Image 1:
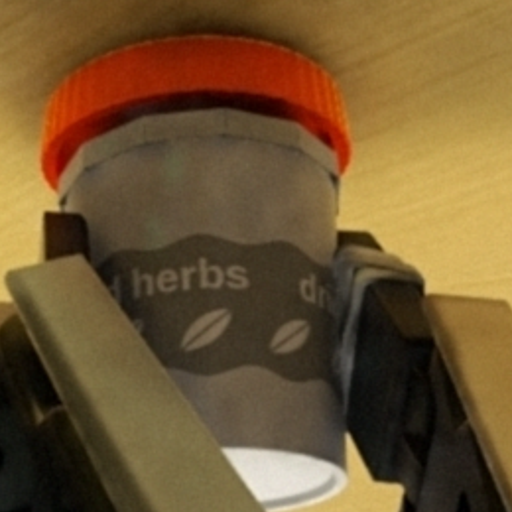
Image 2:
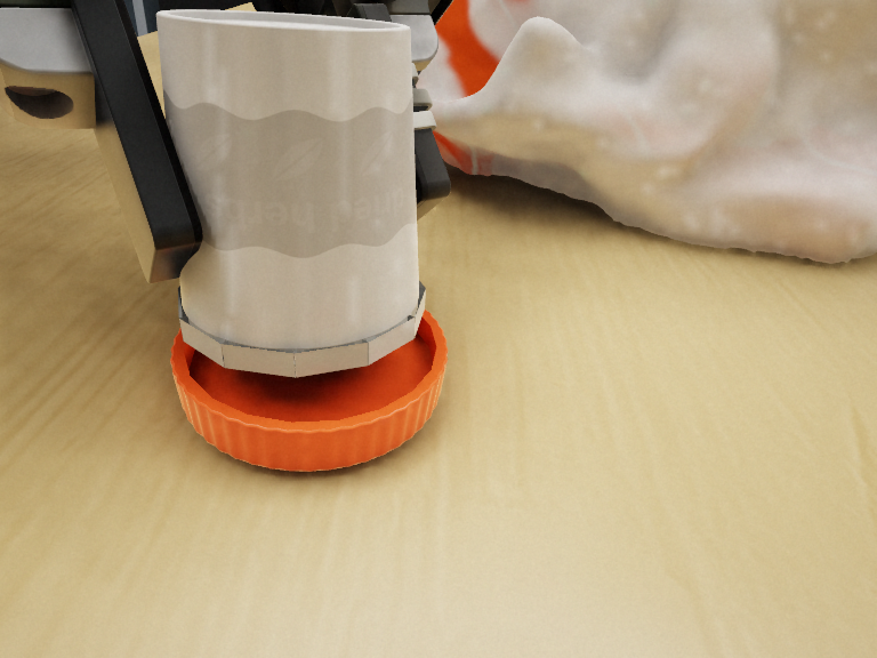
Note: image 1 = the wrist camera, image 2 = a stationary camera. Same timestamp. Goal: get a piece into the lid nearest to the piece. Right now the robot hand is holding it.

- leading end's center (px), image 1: (196, 185)
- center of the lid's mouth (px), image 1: (193, 167)
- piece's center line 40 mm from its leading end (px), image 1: (212, 422)
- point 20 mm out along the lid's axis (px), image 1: (197, 278)
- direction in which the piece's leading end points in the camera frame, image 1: [0.02, -0.87, 0.49]
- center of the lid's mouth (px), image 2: (315, 338)
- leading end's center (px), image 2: (306, 309)
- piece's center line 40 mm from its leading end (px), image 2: (293, 85)
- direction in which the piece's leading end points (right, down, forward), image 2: [-0.06, 0.86, 0.50]
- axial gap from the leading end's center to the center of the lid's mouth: 4.9 mm
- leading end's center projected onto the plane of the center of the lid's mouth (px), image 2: (307, 330)
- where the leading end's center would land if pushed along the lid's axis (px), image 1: (195, 158)
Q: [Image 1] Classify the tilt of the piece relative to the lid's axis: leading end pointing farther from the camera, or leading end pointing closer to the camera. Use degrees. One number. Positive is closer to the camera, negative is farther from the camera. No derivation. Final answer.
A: -4
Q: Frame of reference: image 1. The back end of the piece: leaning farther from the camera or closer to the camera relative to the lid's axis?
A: closer
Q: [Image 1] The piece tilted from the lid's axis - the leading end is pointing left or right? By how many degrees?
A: left, 1°
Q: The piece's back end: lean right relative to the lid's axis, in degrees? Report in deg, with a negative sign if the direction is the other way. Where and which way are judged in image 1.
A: 1
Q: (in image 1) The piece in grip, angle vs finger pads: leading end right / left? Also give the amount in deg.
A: left, 1°
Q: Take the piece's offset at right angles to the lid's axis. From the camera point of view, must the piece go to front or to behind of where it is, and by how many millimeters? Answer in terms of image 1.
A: To behind, 3.3 mm
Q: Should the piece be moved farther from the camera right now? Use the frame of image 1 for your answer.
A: Yes
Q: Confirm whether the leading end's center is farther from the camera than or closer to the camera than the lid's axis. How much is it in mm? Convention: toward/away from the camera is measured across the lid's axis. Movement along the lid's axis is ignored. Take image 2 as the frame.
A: farther, 2.9 mm
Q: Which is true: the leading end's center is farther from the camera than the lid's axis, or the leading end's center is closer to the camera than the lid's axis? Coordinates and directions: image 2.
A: farther
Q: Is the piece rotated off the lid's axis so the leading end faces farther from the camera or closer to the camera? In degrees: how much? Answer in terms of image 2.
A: closer, 4°
